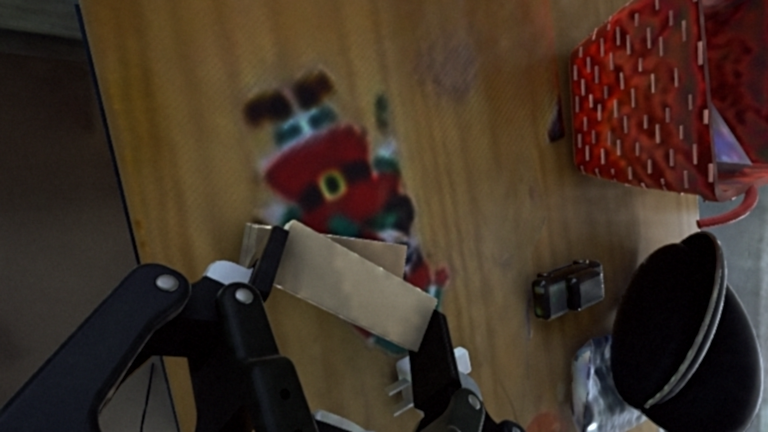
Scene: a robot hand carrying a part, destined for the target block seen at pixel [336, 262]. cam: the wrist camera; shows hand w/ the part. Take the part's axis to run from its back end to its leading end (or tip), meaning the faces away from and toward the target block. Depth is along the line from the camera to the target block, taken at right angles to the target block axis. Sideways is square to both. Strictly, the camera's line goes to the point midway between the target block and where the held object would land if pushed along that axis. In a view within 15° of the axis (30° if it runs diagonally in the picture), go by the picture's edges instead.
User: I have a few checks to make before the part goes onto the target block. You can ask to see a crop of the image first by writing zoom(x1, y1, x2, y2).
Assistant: zoom(150, 112, 470, 432)
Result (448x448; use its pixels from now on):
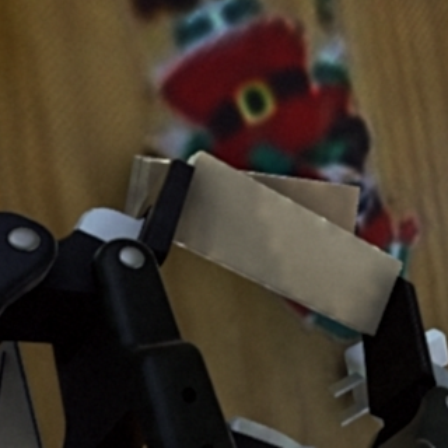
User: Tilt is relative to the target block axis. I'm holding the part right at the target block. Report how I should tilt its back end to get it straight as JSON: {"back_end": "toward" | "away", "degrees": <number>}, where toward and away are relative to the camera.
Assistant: {"back_end": "away", "degrees": 5.7}
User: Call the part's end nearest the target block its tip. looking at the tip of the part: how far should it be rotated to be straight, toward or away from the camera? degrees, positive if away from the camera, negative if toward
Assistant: -5.7°
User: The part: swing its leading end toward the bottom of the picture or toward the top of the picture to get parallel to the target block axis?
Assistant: Up
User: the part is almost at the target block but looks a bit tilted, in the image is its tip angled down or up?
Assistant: its tip is angled down.
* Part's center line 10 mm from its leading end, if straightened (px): (289, 253)
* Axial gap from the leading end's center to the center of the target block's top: 8 mm
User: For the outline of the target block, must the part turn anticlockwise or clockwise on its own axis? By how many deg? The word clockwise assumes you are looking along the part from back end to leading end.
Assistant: Anticlockwise, 21.7°
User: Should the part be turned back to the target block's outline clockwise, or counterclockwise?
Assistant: counterclockwise
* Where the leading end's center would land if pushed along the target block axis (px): (267, 242)
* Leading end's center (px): (276, 247)
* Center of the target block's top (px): (261, 210)
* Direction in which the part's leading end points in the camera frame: [-0.44, 0.14, 0.89]
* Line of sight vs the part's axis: 20.7°
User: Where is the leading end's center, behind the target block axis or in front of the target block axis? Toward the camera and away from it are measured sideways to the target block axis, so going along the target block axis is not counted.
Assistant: Behind
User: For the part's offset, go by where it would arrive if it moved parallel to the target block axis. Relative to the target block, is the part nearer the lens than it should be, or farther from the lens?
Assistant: Farther
